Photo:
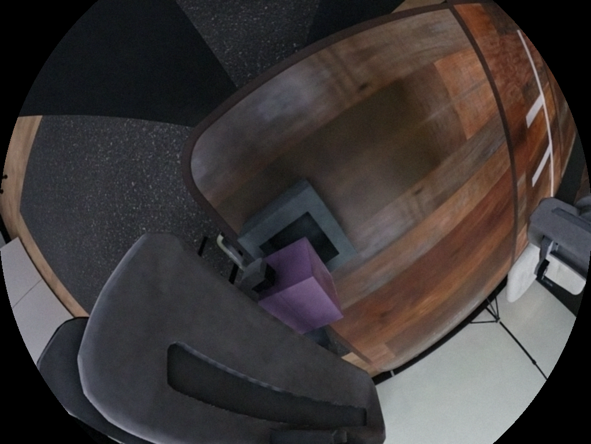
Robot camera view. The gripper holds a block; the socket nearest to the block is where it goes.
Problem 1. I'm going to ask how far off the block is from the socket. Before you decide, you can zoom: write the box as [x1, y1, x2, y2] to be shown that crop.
[200, 140, 400, 340]
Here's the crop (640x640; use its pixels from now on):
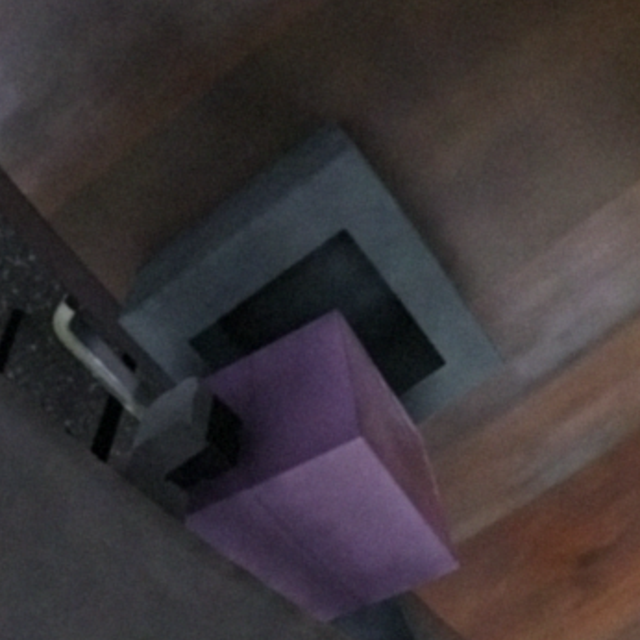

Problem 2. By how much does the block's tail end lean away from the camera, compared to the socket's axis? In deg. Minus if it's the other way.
3

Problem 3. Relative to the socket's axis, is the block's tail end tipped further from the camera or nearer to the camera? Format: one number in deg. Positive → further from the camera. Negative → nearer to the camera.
3

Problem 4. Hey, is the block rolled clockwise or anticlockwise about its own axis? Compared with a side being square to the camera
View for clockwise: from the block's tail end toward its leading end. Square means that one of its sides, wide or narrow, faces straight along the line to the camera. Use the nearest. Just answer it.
Anticlockwise

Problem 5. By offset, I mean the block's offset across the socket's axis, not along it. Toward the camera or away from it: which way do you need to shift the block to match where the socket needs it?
Toward

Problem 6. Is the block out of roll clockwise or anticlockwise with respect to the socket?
Clockwise

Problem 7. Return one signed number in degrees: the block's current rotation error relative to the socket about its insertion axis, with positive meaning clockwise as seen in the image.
6

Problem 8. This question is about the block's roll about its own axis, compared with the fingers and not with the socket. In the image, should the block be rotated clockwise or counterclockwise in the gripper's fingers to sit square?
counterclockwise

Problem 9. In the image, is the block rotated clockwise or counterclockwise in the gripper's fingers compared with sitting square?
clockwise

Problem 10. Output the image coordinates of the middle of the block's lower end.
(301, 416)

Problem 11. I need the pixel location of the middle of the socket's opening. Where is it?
(321, 354)

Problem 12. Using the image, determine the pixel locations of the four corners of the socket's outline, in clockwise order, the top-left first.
(186, 342), (345, 227), (446, 363), (300, 459)

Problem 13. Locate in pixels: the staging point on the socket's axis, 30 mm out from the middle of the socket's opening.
(336, 417)

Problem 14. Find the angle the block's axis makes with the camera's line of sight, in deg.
38

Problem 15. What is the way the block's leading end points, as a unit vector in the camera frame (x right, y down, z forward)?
[-0.05, -0.42, 0.91]

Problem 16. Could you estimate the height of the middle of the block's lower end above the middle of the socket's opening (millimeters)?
4.7

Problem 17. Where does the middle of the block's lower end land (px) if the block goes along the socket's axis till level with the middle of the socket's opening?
(300, 406)

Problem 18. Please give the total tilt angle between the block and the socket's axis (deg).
5
